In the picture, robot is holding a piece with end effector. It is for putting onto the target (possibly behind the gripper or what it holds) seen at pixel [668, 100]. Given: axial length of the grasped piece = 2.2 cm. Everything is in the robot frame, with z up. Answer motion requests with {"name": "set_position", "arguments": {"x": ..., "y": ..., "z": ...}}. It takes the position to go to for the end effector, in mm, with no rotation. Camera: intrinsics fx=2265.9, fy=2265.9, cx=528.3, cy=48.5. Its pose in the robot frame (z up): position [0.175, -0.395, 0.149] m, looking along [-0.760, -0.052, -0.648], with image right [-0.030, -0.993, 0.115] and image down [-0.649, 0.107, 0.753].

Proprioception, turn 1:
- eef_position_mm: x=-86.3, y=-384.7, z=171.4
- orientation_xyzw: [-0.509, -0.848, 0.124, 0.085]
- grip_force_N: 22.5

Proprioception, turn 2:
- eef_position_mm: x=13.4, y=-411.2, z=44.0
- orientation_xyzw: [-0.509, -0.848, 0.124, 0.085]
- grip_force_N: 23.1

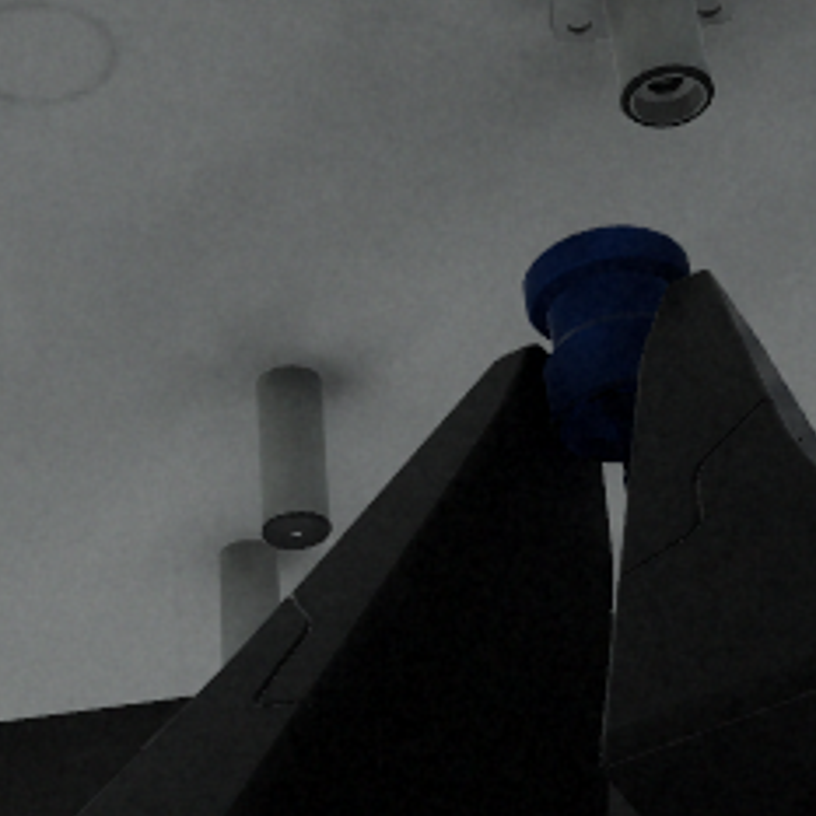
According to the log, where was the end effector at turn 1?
x=-86.3, y=-384.7, z=171.4
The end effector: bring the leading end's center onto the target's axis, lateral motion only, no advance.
{"name": "set_position", "arguments": {"x": 17.8, "y": -418.9, "z": 44.0}}
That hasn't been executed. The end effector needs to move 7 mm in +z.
{"name": "set_position", "arguments": {"x": 13.4, "y": -411.2, "z": 51.0}}
